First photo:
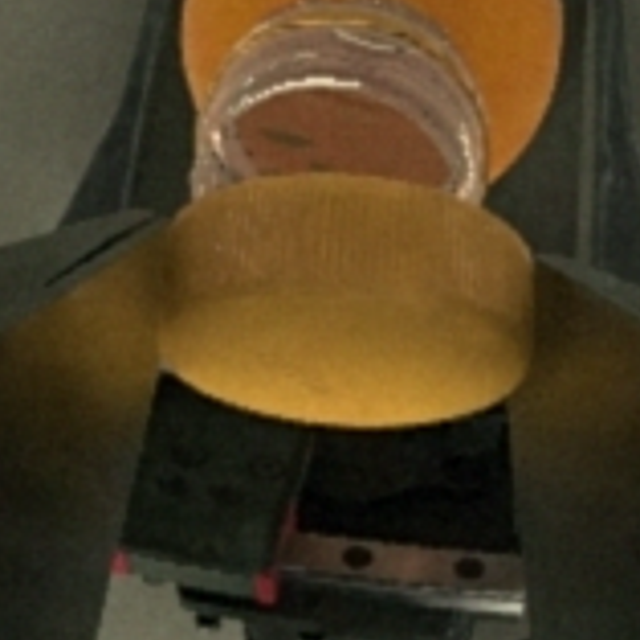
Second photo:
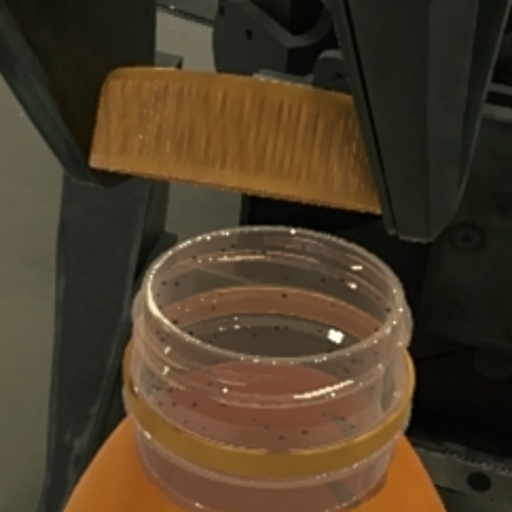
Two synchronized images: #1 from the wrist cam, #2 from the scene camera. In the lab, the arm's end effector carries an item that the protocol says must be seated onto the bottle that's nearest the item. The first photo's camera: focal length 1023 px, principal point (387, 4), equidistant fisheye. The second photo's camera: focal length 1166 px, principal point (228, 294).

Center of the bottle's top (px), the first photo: (328, 205)
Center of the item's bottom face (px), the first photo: (347, 269)
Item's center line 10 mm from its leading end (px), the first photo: (341, 353)
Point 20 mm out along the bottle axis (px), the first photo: (304, 304)
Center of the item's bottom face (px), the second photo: (249, 191)
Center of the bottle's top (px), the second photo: (273, 288)
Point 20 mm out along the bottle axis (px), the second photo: (282, 148)
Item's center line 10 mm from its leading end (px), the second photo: (262, 112)
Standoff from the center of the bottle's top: 13.5 mm
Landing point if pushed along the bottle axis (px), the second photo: (245, 283)
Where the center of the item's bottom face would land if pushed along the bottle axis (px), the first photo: (359, 205)
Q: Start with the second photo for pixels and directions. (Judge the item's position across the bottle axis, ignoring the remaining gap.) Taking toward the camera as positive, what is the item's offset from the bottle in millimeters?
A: -0.9 mm
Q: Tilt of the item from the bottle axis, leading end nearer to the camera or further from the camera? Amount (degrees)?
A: 27.7° nearer
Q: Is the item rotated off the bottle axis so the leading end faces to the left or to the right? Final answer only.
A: Left
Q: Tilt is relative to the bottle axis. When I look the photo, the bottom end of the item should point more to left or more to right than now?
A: right
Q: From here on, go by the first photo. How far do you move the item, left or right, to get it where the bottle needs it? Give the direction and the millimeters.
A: 3.7 mm left
